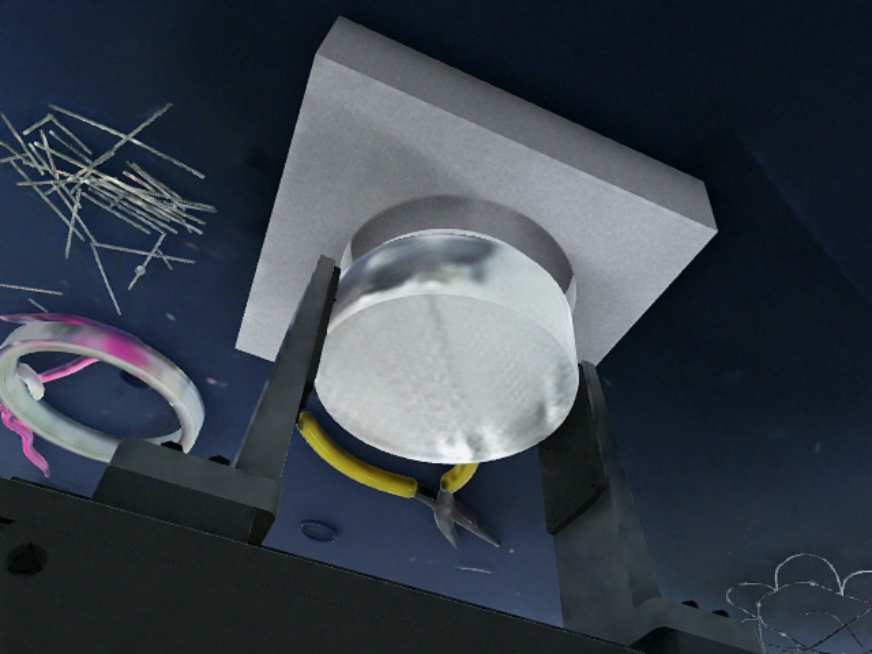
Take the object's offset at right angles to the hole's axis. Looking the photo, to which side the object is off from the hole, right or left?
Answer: Left
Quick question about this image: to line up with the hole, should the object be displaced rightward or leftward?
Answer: It should be displaced rightward.
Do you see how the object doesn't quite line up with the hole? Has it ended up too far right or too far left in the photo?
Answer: It's ended up too far left.
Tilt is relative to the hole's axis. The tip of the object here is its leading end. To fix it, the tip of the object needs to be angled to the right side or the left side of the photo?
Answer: It needs to be angled to the right side.
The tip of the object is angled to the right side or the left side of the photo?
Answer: It is angled to the left side.
